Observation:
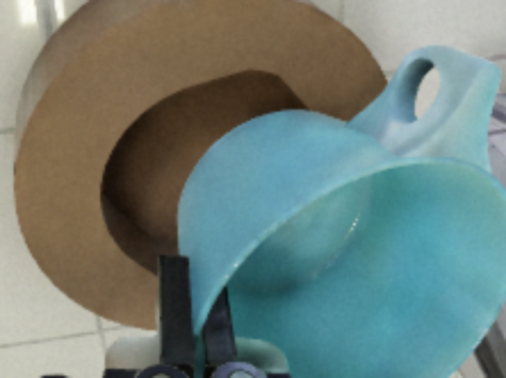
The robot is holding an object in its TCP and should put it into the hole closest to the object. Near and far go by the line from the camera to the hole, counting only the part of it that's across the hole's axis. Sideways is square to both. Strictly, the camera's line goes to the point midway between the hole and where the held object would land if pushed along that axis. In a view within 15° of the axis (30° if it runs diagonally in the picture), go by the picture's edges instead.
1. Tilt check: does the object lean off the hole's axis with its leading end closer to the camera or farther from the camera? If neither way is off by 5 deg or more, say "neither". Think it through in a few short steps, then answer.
If it were straight, the object would be seen about 40° from end-on
It's seen about 40° from end-on
Its back end leans 40 - 40 = 0°
=> neither
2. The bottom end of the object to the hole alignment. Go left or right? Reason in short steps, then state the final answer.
Leading end at (273, 201), hole at (219, 188)
Gap along the axis ≈ 13.9 mm
Pushed straight in, it lands at (260, 179)
Its miss has a component of 39.7 px right
Scale that way ≈ 2.88 px/mm
Offset = 39.7 / 2.88 = 13.8 mm
=> Left
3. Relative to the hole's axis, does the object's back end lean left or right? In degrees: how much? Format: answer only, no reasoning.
Right, 4 deg
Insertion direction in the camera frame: [-0.28, -0.41, 0.87]
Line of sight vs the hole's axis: 37 deg
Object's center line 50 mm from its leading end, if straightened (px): (335, 300)
